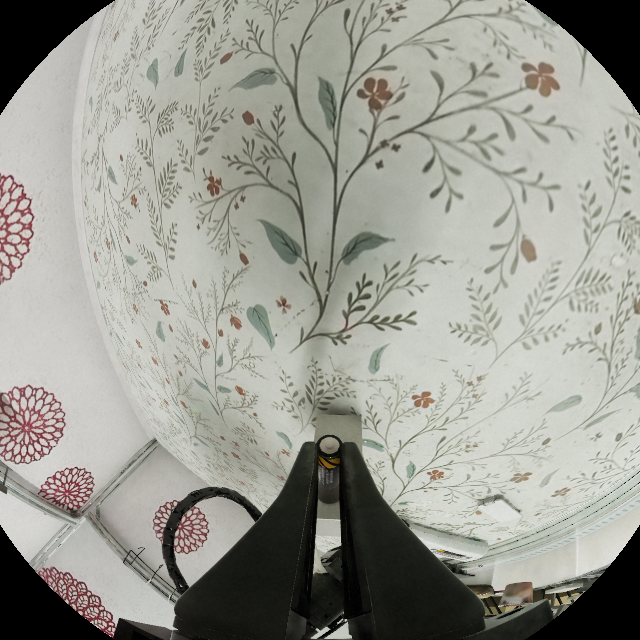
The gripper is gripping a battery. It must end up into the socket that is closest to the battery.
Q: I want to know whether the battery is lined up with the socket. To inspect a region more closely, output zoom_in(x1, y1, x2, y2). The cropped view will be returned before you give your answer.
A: zoom_in(290, 430, 390, 530)
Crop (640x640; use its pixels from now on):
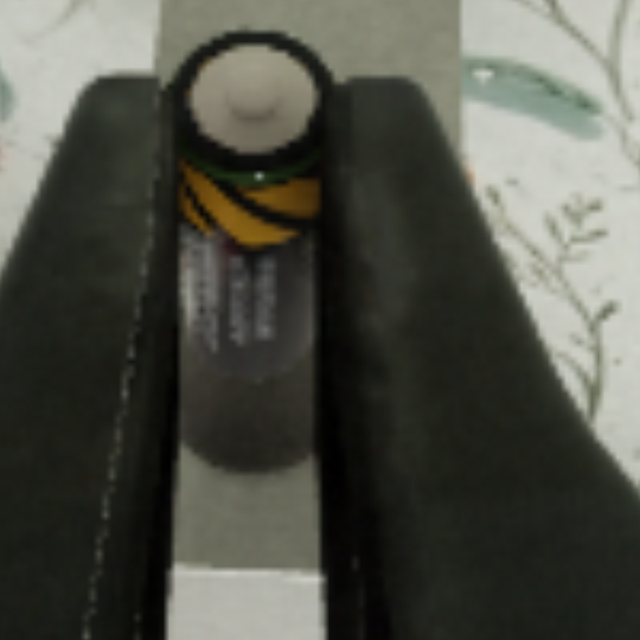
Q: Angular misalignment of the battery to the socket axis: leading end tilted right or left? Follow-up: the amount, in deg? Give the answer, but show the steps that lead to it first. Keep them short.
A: Leading end at [251, 324]
30 mm back along its center line: [252, 183]
If it were straight, that would be at [257, 140]
The difference has a component of 3.1 px left
At about 15.22 px/mm, that's 3.1 / 15.22 = 0.2 mm
Its back end leans asin(0.2 / 30) = 0° that way
Answer: 0°
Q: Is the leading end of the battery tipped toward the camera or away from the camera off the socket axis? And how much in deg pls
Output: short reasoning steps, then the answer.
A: If it were straight, the battery would be seen about 25° from end-on
It's seen about 19° from end-on
Its back end leans 25 - 19 = 6° toward the camera, so its leading end points away from the camera
Answer: Away, 6°
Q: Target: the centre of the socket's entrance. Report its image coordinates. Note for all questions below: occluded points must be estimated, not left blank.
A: [252, 396]
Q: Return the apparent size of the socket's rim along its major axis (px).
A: 179 px
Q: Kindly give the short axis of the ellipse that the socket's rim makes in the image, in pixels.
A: 153 px
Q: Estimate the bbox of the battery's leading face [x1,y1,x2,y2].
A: [186, 267, 315, 381]
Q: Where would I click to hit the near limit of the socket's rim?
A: [249, 474]
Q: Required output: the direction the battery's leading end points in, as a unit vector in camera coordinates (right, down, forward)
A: [0.03, 0.81, 0.59]
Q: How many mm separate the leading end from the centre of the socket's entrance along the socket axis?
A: 15.8 mm
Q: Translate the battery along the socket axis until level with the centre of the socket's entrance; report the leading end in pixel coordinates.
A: [248, 395]
